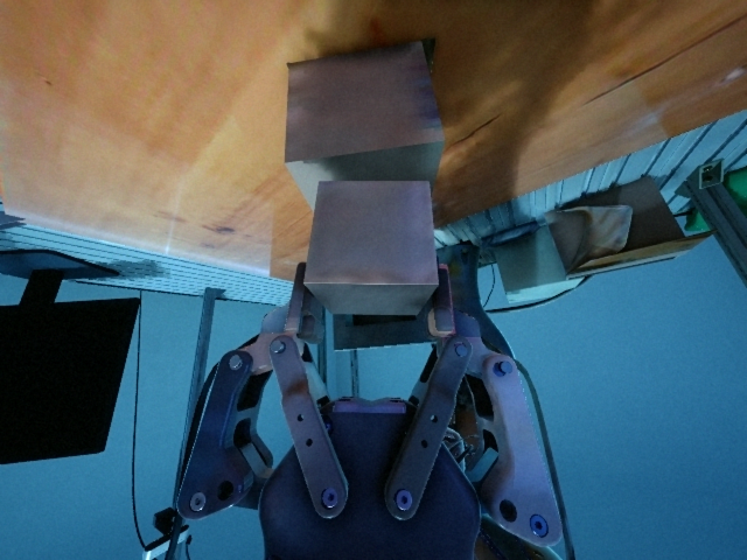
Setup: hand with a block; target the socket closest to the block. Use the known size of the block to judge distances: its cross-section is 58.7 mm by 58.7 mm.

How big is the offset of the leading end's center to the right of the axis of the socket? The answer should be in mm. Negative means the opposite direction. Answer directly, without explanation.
1.9

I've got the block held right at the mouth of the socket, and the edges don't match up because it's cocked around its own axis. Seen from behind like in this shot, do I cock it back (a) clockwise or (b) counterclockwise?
b

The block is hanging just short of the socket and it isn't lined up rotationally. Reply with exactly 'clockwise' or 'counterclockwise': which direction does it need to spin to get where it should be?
counterclockwise

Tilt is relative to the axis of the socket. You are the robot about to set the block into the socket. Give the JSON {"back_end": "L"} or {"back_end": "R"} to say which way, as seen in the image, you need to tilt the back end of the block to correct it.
{"back_end": "L"}

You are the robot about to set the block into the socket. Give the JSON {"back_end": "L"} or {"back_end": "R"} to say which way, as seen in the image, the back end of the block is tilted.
{"back_end": "R"}

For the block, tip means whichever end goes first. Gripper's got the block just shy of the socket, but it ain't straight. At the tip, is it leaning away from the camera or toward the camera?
Toward

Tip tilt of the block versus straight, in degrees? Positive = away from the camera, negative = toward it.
-3°
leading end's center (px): [374, 274]
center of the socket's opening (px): [377, 289]
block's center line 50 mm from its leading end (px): [372, 237]
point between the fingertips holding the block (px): [373, 260]
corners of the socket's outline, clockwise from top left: [342, 261], [407, 253], [416, 319], [345, 326]

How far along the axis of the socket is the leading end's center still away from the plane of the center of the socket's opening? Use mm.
Can't tell exactly at this size: roughly 32 to 53 mm. A closer look would settle it.
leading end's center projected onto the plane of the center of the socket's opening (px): [379, 288]
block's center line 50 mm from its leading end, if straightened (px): [363, 244]
